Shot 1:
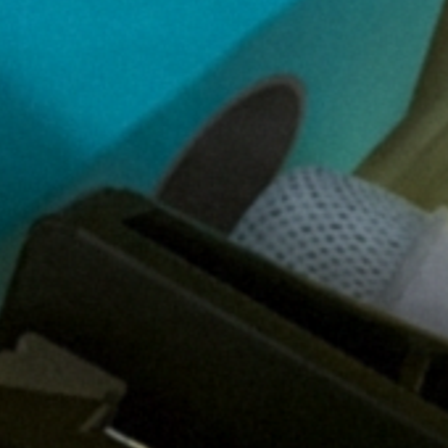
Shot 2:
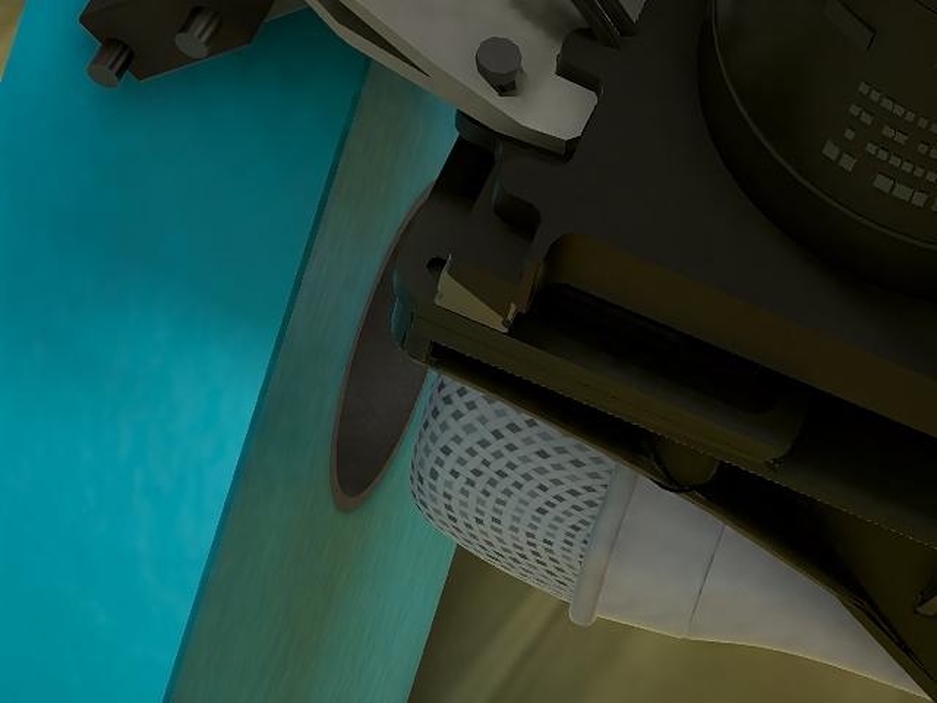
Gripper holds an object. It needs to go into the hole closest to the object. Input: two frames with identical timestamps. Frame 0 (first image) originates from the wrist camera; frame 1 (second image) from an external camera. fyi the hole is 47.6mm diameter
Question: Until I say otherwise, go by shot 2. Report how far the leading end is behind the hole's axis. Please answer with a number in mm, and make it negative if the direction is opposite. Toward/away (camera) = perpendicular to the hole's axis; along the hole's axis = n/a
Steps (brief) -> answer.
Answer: Shot 2: leading end at [438, 385], hole at [398, 344]
Shot 1: leading end at [246, 230], hole at [224, 184]
Let g be the gap along the axis, d the offset away from shot 2's camera, and s the offset downward in shot 2
s ≈ 3.9 mm
In shot 2 it looks 7.4 mm out along the axis: 0.97 g + 0.24 d = 7.4
In shot 1 it looks 5.0 mm across the axis (down is positive): -0.9 d + 0.43 s = 5.0
Solving: g = 8.5 mm, d = -3.7 mm
Final answer: -3.7

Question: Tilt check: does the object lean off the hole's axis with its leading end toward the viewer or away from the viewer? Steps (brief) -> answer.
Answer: If it were straight, the object would be seen about 77° from end-on
It's seen about 82° from end-on
Its tail end leans 82 - 77 = 5° away from the viewer, so its leading end points toward the viewer
Final answer: toward

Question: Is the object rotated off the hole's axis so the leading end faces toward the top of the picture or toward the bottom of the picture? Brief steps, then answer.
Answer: Leading end at [438, 385]
10 mm back along its center line: [501, 409]
If it were straight, that would be at [501, 405]
The difference has a component of 3.6 px toward the bottom of the picture
At about 6.84 px/mm, that's 3.6 / 6.84 = 0.5 mm
Its tail end leans asin(0.5 / 10) = 3° that way, so its leading end points toward the top of the picture
Final answer: up

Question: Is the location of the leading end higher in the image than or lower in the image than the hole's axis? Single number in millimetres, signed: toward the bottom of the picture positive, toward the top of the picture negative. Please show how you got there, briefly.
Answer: Leading end at [438, 385], hole at [398, 344]
Gap along the axis ≈ 8.5 mm
Pushed straight in, it lands at [384, 368]
Its miss has a component of 26.3 px toward the bottom of the picture
Scale that way ≈ 6.75 px/mm
Offset = 26.3 / 6.75 = 3.9 mm
Final answer: 3.9
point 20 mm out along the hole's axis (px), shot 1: [305, 242]
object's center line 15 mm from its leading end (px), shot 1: [309, 270]
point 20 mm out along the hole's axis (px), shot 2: [524, 384]
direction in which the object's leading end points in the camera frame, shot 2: [-0.93, -0.35, 0.13]
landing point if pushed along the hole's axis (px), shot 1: [212, 206]

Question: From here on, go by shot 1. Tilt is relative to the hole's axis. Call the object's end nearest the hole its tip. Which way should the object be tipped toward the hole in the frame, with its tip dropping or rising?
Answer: rising

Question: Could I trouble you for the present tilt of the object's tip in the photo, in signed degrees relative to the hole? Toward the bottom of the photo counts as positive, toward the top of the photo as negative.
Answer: +3°

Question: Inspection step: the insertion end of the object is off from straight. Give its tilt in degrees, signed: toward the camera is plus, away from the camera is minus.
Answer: 5°

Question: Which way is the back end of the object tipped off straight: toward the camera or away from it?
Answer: The back end is tipped away from the camera.
